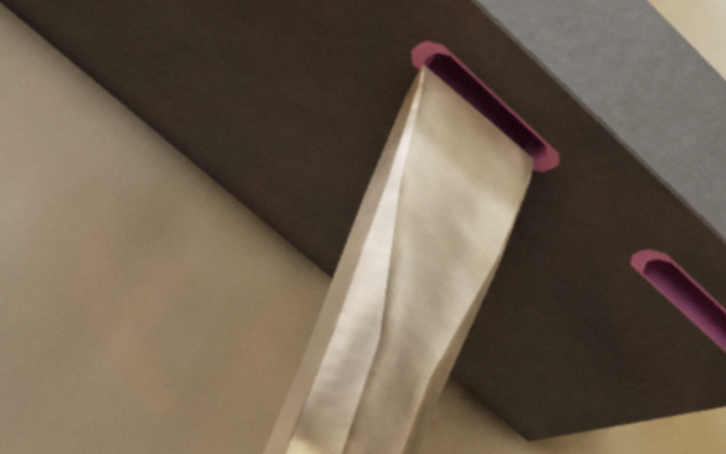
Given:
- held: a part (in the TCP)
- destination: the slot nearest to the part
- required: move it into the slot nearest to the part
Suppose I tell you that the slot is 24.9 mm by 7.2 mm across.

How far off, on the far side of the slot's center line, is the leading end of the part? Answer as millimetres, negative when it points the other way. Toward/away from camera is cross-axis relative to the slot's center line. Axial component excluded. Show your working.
Leading end at (478,114), slot at (485,108)
Gap along the axis ≈ 3.8 mm
Pushed straight in, it lands at (488,97)
Its miss has a component of 11.2 px towards the camera
Scale that way ≈ 3.82 px/mm
Offset = 11.2 / 3.82 = 2.9 mm
=> -2.9
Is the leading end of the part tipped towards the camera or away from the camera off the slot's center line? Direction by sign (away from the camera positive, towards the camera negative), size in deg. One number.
11
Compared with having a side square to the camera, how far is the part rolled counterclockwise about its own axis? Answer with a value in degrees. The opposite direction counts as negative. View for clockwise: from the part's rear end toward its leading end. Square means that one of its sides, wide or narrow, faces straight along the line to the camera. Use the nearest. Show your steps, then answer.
Across its leading end, its midline runs from (424,67) to (531,159)
Square to the camera, that would run from (410,86) to (547,141)
So it's rolled about 25° clockwise
=> -25
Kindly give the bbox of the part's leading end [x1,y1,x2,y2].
[420, 64, 534, 161]
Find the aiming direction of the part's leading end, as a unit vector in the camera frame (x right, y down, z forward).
[0.25, -0.64, 0.73]
